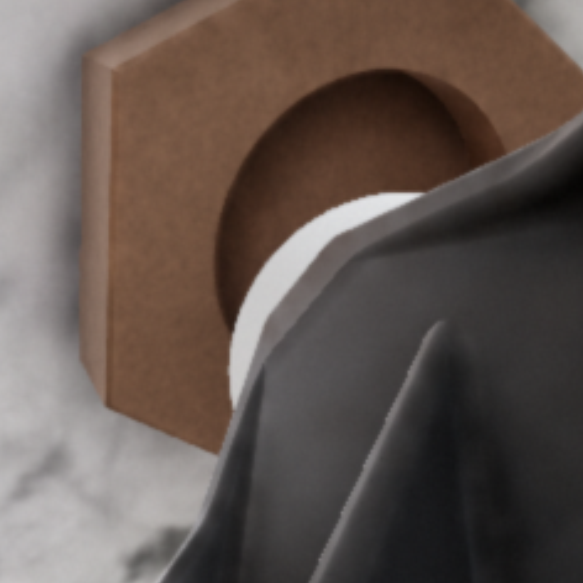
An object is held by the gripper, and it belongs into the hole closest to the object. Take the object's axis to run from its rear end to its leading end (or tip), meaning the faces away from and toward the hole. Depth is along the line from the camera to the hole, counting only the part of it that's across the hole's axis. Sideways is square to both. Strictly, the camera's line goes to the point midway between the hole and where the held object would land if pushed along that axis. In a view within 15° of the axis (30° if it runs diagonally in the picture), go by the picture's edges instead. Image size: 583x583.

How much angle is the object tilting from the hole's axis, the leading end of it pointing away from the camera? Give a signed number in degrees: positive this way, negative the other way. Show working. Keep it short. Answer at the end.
If it were straight, the object would be seen about 39° from end-on
It's seen about 25° from end-on
Its rear end leans 39 - 25 = 14° nearer to the camera, so its leading end points further from the camera
=> 14

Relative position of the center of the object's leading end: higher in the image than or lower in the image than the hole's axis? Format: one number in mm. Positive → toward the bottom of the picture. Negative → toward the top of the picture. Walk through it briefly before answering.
Leading end at (389, 359), hole at (373, 245)
Gap along the axis ≈ 16.8 mm
Pushed straight in, it lands at (332, 315)
Its miss has a component of 81.2 px toward the bottom of the picture
Scale that way ≈ 6.86 px/mm
Offset = 81.2 / 6.86 = 11.8 mm
=> 11.8

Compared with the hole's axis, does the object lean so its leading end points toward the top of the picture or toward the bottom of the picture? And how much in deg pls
down, 2 deg

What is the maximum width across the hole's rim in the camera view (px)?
345 px

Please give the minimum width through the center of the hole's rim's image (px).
282 px

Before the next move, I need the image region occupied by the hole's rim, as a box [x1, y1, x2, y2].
[215, 69, 514, 398]

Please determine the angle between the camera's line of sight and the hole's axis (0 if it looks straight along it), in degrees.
34 deg

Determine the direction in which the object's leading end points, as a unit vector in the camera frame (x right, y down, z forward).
[-0.23, -0.23, 0.94]

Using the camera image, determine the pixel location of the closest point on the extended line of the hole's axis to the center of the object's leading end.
(436, 280)

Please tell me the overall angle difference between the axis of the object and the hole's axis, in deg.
14 deg
